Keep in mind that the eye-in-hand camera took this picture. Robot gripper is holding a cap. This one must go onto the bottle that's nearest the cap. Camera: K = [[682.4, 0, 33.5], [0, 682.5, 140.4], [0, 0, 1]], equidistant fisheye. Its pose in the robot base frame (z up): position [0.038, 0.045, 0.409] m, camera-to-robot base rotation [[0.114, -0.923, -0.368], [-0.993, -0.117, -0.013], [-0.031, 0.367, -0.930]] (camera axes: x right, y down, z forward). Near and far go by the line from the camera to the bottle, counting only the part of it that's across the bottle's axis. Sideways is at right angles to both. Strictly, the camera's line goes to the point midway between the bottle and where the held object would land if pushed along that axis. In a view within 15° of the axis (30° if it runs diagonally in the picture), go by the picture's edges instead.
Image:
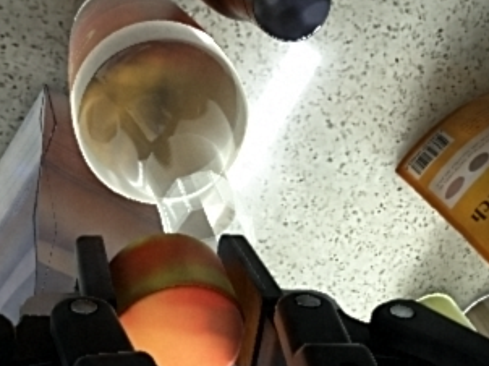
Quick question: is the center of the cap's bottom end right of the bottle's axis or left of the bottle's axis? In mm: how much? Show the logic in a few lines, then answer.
Leading end at (162, 285), bottle at (212, 240)
Gap along the axis ≈ 23.0 mm
Pushed straight on, it lands at (151, 238)
Its miss has a component of 58.1 px left
Scale that way ≈ 3.65 px/mm
Offset = 58.1 / 3.65 = 15.9 mm
So: Left, 15.9 mm

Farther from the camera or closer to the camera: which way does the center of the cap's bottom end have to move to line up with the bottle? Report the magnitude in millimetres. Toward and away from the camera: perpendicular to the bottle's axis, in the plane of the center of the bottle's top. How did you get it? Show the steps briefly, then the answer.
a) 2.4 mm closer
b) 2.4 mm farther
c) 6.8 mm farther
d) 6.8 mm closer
Leading end at (162, 285), bottle at (212, 240)
Gap along the axis ≈ 23.0 mm
Pushed straight on, it lands at (151, 238)
Its miss has a component of 21.3 px closer to the camera
Scale that way ≈ 3.11 px/mm
Offset = 21.3 / 3.11 = 6.8 mm
So: c

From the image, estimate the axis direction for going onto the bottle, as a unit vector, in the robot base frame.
[0.00, 0.00, -1.00]

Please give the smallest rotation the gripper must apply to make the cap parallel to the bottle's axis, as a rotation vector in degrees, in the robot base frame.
[-1, 1, 0]
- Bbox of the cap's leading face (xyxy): [99, 230, 223, 334]
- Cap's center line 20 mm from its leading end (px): (175, 336)
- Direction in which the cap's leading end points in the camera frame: [0.02, -0.38, 0.92]
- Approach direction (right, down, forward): [0.03, -0.37, 0.93]
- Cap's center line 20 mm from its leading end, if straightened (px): (174, 335)
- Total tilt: 1 degree
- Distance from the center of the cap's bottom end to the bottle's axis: 17.3 mm
